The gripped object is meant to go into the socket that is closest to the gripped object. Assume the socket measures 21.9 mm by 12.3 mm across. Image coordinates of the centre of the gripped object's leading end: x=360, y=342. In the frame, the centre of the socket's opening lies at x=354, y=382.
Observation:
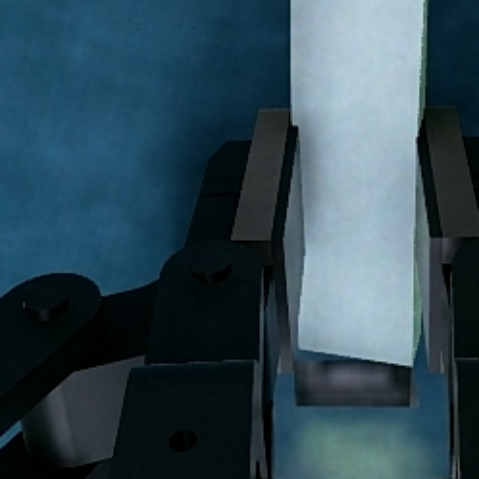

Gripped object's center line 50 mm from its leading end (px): x=362, y=65
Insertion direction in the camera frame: [0.01, 0.93, 0.37]
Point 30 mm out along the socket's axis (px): x=356, y=237
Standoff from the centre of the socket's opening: 12.7 mm
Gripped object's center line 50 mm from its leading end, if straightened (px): x=364, y=66
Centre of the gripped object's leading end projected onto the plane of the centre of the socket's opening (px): x=359, y=402
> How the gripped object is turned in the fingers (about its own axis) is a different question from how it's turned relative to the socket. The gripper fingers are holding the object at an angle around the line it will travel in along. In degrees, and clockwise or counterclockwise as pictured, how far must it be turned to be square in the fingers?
13 degrees, counterclockwise
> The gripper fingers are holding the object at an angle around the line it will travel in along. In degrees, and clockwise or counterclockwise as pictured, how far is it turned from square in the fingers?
13 degrees, clockwise
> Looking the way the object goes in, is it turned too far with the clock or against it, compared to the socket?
With it
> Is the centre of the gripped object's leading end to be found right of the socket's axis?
Yes
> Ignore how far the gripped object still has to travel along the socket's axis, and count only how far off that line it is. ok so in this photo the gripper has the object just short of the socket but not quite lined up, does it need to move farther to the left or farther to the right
farther to the left
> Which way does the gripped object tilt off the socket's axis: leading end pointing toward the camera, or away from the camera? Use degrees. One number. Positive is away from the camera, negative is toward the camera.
0
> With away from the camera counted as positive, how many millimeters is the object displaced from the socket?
-5.1 mm
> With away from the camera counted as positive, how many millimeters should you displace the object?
5.1 mm
